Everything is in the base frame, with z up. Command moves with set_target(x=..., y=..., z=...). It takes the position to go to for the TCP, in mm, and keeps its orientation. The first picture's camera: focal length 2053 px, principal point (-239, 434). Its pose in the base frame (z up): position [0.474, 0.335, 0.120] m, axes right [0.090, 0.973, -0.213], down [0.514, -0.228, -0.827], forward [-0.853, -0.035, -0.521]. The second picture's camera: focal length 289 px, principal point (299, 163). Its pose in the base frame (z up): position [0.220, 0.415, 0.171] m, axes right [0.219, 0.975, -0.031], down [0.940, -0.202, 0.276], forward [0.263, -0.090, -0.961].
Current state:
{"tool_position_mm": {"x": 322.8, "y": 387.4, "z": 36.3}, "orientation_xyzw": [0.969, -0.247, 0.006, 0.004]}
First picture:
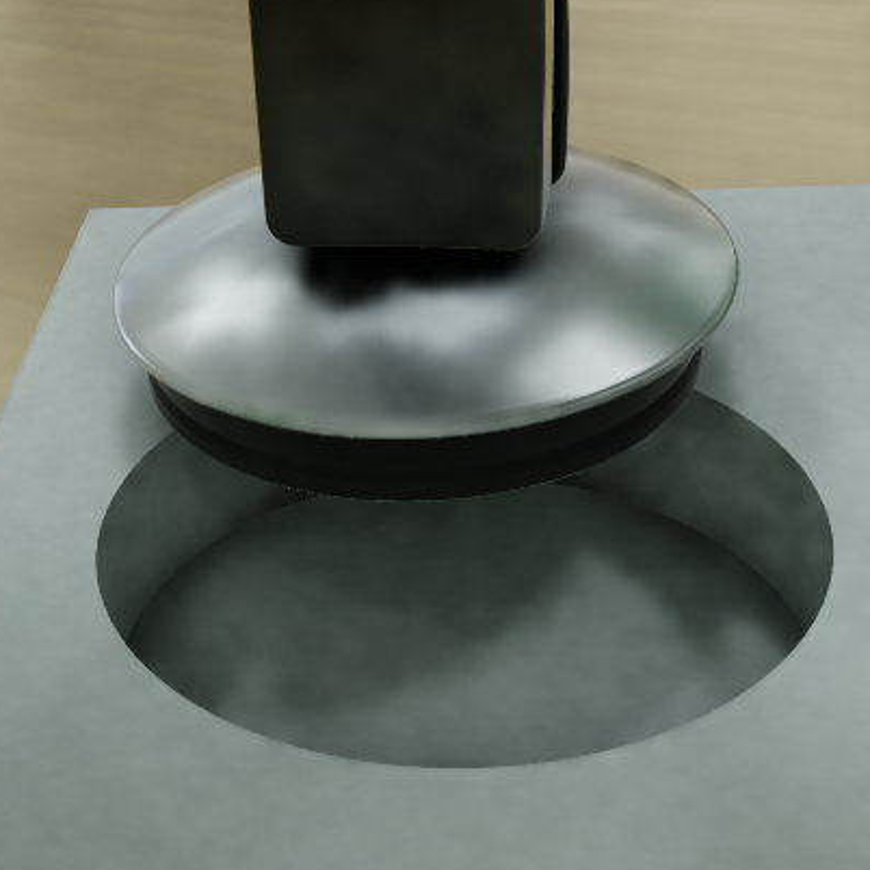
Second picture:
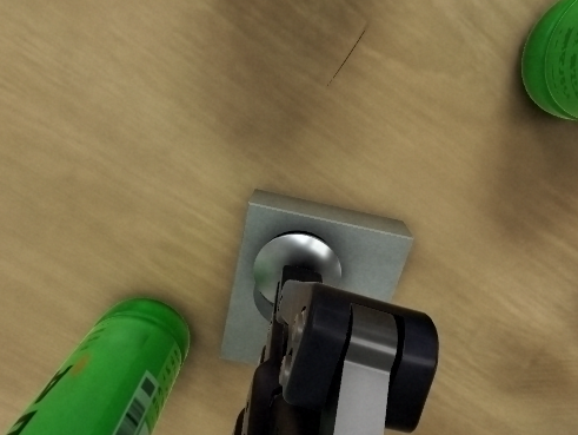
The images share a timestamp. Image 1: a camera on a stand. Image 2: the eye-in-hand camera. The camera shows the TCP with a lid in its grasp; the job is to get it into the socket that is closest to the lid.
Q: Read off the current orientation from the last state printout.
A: [0.969, -0.247, 0.006, 0.004]
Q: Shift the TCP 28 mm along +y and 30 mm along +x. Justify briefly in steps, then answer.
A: Now at {"x": 322.8, "y": 387.4, "z": 36.3}
Move by {"x": 30.0, "y": 28.0, "z": 0.0}
x: 322.8 + 30.0 = 352.8
y: 387.4 + 28.0 = 415.4
z: 36.3 + 0.0 = 36.3
=> set_target(x=352.8, y=415.4, z=36.3)
